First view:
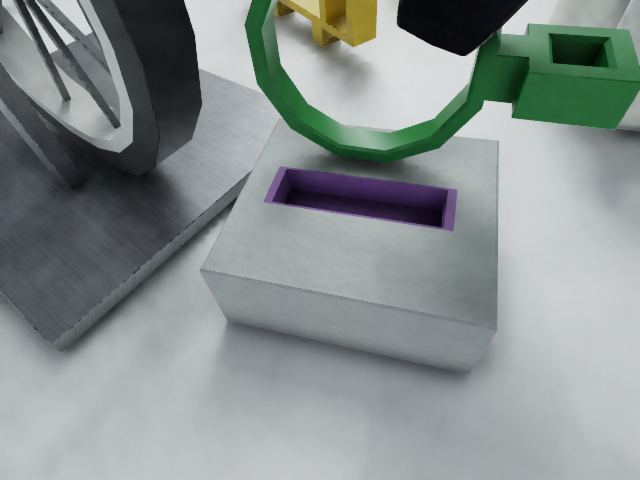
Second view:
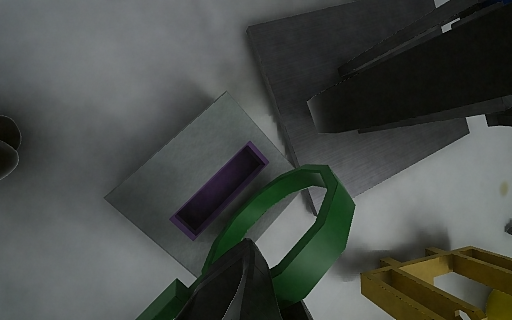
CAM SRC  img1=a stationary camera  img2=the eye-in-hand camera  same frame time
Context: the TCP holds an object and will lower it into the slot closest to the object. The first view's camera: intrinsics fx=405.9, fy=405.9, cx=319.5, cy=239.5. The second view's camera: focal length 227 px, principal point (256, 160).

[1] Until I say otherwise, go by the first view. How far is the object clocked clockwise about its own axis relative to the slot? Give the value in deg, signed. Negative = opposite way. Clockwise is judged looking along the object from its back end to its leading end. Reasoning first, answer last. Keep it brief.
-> Across its leading end, its midline runs from (333, 144) to (397, 153)
Matched to the slot, that would run from (333, 145) to (397, 152)
So it's rolled about 2° clockwise
Answer: +2
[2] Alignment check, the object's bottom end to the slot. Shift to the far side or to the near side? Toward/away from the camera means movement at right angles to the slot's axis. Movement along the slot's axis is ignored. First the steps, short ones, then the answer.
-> Leading end at (364, 148), slot at (359, 195)
Gap along the axis ≈ 3.3 mm
Pushed straight in, it lands at (364, 155)
Its miss has a component of 40.1 px to the far side
Scale that way ≈ 1.89 px/mm
Offset = 40.1 / 1.89 = 21.2 mm
Answer: near side
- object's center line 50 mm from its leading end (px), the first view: (368, 10)
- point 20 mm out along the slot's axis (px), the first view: (359, 152)
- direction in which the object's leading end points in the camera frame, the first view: [0.07, 0.60, 0.80]
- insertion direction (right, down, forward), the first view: [0.07, 0.61, 0.79]
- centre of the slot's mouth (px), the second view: (222, 188)
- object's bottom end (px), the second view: (250, 211)
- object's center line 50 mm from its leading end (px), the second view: (283, 236)
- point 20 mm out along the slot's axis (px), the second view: (229, 193)
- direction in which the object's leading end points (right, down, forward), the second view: [-0.29, 0.01, 0.96]
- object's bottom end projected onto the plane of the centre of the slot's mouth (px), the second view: (248, 209)
